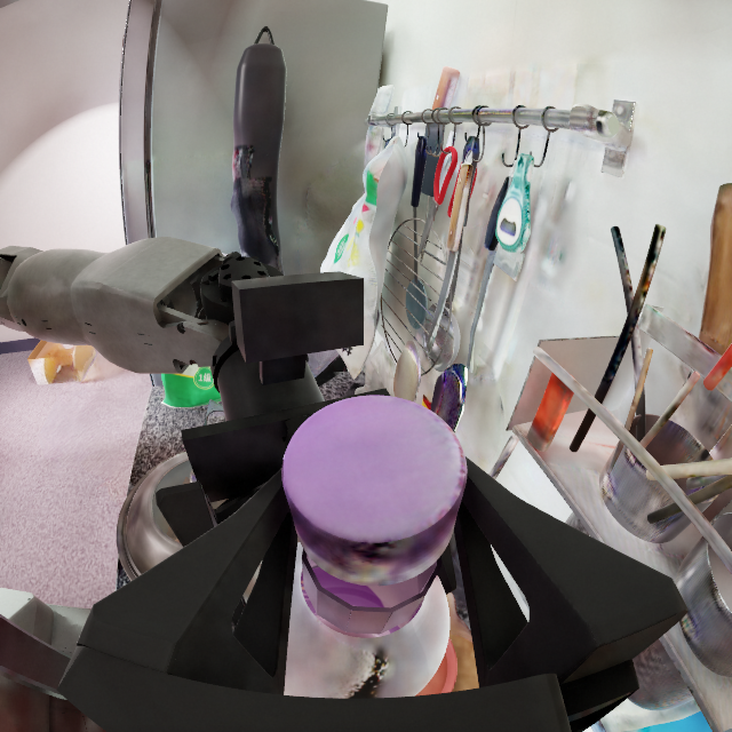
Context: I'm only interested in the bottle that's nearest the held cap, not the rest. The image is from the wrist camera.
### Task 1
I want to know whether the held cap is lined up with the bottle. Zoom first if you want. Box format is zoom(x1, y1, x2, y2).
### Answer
zoom(220, 390, 510, 680)
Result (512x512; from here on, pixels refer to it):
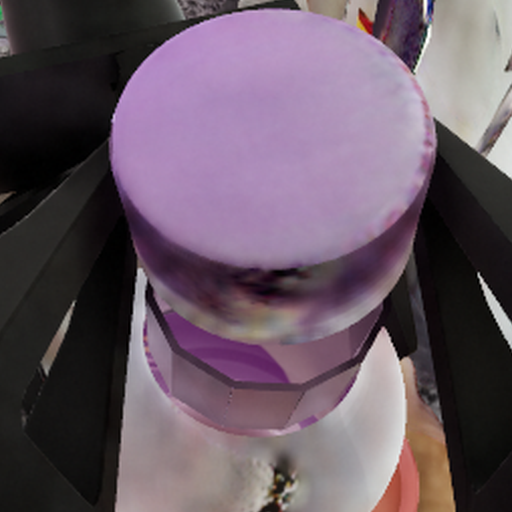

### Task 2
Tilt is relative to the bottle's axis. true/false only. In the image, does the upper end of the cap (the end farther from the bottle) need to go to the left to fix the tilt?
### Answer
false

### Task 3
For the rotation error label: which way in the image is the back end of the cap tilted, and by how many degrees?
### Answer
Left, 6°

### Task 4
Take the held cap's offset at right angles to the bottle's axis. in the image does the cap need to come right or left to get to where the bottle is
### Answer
right

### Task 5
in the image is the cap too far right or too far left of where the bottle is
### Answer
too far left

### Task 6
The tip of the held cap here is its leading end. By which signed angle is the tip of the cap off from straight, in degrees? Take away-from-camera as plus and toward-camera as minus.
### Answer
+7°

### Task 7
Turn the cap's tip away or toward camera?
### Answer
toward

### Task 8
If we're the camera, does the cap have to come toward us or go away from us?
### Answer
toward us

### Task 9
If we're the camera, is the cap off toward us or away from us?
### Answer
away from us

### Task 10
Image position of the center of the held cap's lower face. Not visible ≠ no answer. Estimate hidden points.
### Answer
(273, 212)

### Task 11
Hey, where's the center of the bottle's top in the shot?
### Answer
(271, 279)

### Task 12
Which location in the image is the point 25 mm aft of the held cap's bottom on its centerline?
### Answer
(272, 130)

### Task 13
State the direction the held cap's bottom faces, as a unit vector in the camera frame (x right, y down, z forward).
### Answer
[0.02, 0.77, 0.64]

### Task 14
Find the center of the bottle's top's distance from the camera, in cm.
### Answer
11.6 cm

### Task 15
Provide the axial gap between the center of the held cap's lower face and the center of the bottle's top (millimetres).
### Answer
6 mm

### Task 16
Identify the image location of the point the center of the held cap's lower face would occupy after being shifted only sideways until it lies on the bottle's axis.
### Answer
(275, 261)

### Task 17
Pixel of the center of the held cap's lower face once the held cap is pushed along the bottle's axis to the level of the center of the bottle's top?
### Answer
(269, 231)

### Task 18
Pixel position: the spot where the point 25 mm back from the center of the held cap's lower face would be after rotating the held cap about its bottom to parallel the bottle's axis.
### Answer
(294, 117)

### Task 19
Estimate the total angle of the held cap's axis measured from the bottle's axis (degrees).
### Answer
9 deg
